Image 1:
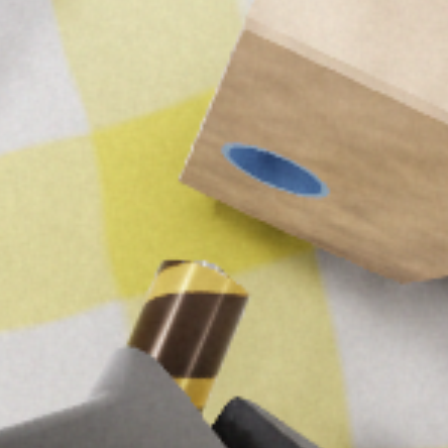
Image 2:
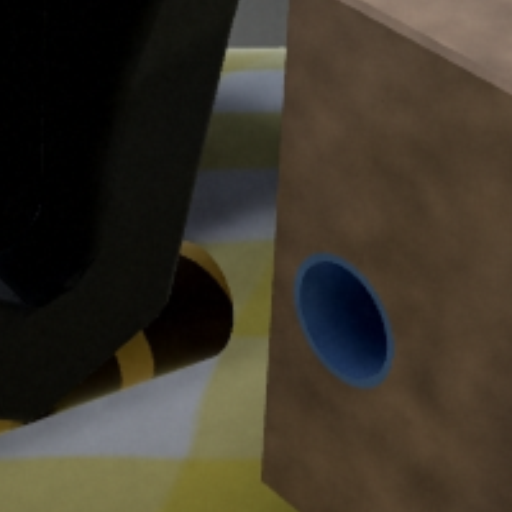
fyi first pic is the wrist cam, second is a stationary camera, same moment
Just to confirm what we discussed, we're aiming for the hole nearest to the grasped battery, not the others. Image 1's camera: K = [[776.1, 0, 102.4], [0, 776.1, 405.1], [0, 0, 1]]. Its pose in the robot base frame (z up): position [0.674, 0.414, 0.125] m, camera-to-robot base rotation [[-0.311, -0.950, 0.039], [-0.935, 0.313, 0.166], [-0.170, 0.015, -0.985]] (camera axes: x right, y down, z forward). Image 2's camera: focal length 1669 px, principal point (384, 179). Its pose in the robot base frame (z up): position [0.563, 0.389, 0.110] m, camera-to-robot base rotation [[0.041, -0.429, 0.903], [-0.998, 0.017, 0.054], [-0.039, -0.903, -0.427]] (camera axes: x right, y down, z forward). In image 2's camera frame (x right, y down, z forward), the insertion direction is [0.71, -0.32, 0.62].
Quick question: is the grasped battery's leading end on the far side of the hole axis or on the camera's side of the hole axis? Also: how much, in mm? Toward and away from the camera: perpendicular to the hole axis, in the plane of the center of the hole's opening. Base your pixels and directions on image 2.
3.8 mm to the camera's side
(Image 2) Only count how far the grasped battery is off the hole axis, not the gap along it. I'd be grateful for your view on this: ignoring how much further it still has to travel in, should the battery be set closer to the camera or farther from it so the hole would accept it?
farther
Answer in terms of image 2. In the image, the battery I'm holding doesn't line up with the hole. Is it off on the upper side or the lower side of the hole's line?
upper
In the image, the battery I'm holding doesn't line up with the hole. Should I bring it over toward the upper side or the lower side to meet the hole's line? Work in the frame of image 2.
lower
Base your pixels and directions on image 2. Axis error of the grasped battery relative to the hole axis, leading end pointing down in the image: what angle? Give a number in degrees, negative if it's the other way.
5.4
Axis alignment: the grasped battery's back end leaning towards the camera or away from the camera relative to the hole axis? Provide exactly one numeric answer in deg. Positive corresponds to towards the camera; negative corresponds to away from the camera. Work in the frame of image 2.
8.1
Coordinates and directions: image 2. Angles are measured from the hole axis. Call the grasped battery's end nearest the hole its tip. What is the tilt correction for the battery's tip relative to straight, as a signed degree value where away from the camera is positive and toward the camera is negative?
-8.1°
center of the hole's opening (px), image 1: (274, 171)
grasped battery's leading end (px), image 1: (209, 268)
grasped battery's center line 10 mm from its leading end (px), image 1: (175, 352)
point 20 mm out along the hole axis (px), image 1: (201, 327)
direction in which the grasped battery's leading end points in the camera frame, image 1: [0.38, -0.92, 0.08]
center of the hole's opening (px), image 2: (342, 320)
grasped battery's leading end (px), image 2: (206, 295)
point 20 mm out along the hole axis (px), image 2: (171, 409)
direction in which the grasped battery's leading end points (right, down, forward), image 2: [0.67, -0.19, 0.72]
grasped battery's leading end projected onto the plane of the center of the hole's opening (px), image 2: (328, 238)
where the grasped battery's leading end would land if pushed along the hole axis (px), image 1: (266, 145)
